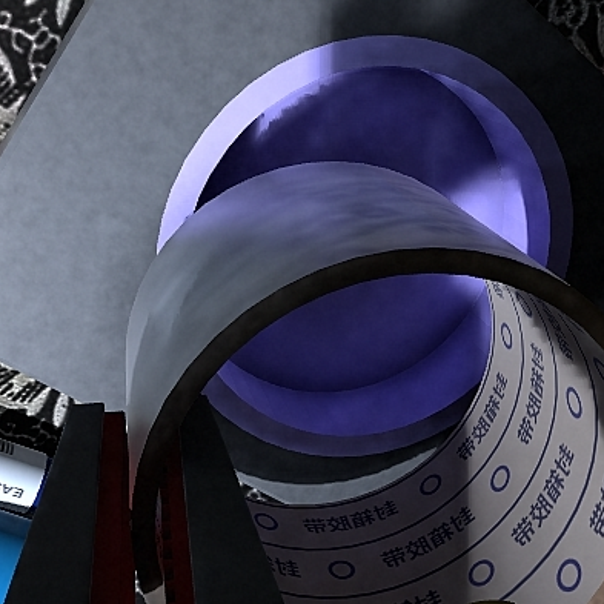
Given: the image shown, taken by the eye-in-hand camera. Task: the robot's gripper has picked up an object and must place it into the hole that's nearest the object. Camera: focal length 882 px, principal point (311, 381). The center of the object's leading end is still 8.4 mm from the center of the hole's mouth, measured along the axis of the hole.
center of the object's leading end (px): (322, 354)
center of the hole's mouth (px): (375, 267)
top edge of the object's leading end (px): (323, 158)
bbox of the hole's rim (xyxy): [183, 65, 549, 435]
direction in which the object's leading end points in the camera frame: [-0.19, -0.41, 0.89]
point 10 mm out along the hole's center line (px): (391, 283)
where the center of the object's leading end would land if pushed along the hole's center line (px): (312, 338)
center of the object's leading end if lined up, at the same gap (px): (388, 280)
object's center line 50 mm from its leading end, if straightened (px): (406, 481)
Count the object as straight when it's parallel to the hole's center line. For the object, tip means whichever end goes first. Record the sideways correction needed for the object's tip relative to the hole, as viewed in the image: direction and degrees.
Left, 4°
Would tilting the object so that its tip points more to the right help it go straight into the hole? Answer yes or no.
no
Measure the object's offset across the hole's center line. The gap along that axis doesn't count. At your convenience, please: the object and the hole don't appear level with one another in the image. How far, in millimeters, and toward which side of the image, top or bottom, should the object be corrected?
Toward the top, 14.6 mm
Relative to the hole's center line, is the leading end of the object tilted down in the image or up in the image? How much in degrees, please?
down, 1°
